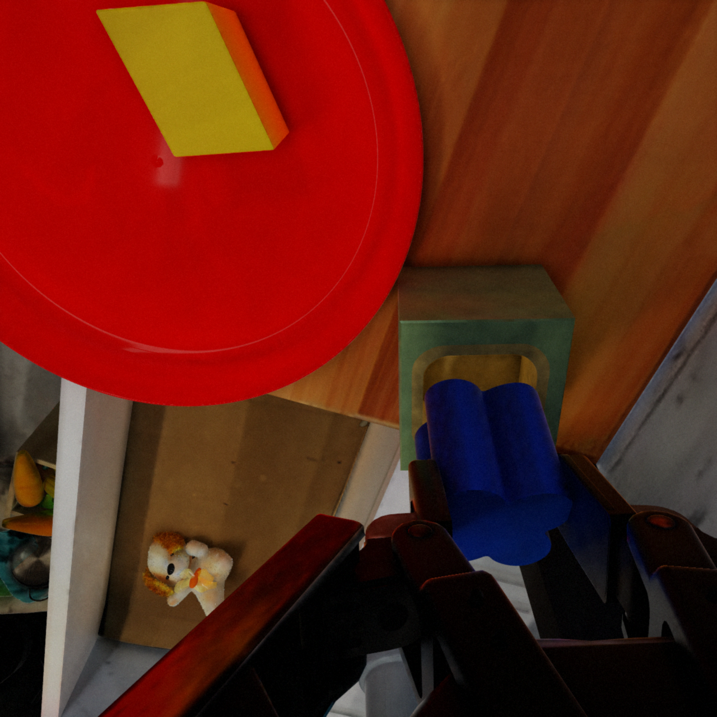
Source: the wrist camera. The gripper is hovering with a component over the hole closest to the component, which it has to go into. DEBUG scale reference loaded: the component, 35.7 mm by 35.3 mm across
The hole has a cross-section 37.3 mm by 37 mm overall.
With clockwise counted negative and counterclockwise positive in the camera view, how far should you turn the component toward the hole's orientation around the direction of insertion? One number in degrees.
+8°
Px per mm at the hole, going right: 3.0
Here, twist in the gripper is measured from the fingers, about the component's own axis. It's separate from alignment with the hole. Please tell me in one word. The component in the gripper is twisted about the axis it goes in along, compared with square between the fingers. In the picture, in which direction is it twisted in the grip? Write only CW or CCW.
CW
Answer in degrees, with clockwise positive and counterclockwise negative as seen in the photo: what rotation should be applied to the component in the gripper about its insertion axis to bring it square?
-9°
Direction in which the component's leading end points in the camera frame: [0.00, -0.67, 0.74]
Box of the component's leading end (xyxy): [410, 375, 546, 458]
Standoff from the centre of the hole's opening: 12.4 mm
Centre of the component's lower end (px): (474, 420)
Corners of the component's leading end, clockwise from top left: (429, 375), (546, 383), (513, 458), (410, 452)
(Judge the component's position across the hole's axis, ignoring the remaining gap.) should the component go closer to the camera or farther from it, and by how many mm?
farther from the camera, 2.5 mm
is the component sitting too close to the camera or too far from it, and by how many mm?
too close to the camera, 2.5 mm
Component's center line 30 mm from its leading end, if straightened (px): (488, 484)
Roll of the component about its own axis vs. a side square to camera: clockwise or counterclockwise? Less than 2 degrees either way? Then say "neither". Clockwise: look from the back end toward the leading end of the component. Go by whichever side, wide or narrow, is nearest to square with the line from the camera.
Clockwise
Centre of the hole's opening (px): (478, 403)
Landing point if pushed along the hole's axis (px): (469, 398)
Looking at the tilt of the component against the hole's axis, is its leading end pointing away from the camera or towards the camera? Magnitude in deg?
Towards, 13 degrees
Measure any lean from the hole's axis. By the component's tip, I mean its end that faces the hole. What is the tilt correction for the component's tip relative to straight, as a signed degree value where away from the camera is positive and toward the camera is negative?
+13°
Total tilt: 13 degrees
